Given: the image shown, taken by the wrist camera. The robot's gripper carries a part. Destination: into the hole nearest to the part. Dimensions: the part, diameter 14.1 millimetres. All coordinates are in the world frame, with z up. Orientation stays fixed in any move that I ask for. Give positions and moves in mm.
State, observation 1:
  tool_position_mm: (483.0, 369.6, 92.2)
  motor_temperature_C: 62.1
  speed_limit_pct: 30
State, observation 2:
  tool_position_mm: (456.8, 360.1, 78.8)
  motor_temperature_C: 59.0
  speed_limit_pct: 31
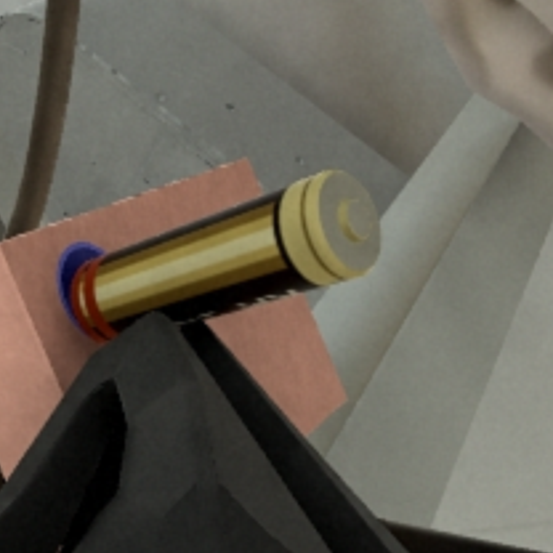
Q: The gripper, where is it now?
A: (456.8, 360.1, 78.8)
